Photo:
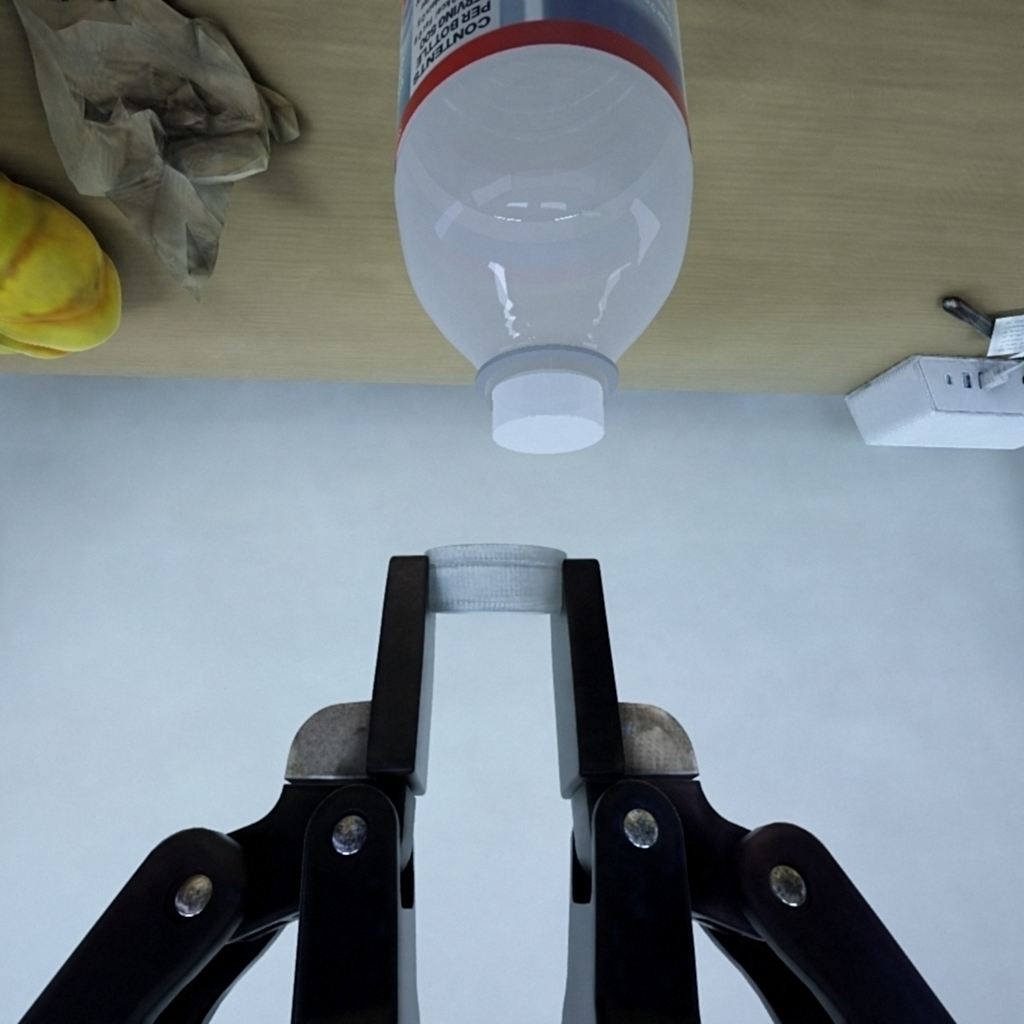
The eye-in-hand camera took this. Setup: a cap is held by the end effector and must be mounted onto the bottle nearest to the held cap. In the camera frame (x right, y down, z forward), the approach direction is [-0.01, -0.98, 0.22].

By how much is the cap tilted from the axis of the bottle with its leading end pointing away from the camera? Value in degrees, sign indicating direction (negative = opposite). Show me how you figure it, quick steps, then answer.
If it were straight, the cap would be seen about 82° from end-on
It's seen about 82° from end-on
Its back end leans 82 - 82 = 0°
So: 0

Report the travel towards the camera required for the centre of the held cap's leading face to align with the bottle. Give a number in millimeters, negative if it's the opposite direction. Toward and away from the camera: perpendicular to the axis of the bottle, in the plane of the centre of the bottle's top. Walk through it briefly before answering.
Leading end at [495, 554], bottle at [547, 436]
Gap along the axis ≈ 22.8 mm
Pushed straight on, it lands at [495, 444]
Its miss has a component of 6.7 px further from the camera
Scale that way ≈ 1.71 px/mm
Offset = 6.7 / 1.71 = 3.9 mm
So: 3.9

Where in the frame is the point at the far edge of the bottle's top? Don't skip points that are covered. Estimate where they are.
[545, 454]

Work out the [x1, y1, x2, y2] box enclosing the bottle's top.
[492, 414, 604, 454]

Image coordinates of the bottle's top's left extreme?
[491, 437]

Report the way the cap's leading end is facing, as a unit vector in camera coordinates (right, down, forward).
[0.00, -0.98, 0.21]
